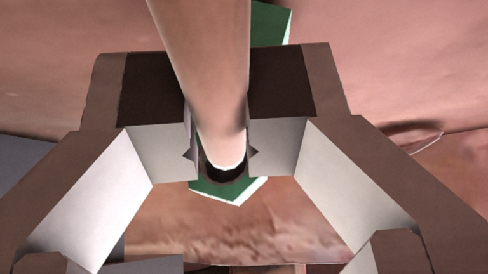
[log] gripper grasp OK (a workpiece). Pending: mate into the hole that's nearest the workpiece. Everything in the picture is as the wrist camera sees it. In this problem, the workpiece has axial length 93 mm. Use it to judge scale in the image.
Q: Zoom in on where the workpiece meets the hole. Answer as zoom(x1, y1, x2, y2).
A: zoom(170, 70, 310, 210)
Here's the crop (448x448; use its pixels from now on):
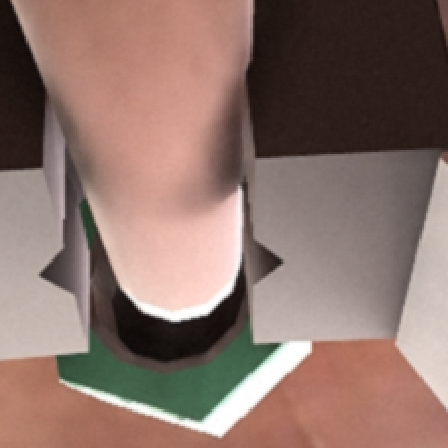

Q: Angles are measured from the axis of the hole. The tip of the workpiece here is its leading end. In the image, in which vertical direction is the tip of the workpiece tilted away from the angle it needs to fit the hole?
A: Up

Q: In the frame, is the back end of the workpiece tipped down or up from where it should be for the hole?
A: down

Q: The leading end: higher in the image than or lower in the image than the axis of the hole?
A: Lower

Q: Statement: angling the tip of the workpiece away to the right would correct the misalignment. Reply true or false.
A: true

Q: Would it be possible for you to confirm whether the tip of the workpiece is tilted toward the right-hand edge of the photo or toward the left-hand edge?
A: It is tilted toward the left-hand edge.
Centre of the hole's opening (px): (168, 279)
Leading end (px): (178, 256)
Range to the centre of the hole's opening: 12.5 cm
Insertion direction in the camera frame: [0.07, 0.23, 0.97]
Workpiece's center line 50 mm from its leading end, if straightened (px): (64, 59)
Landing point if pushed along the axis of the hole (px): (197, 289)
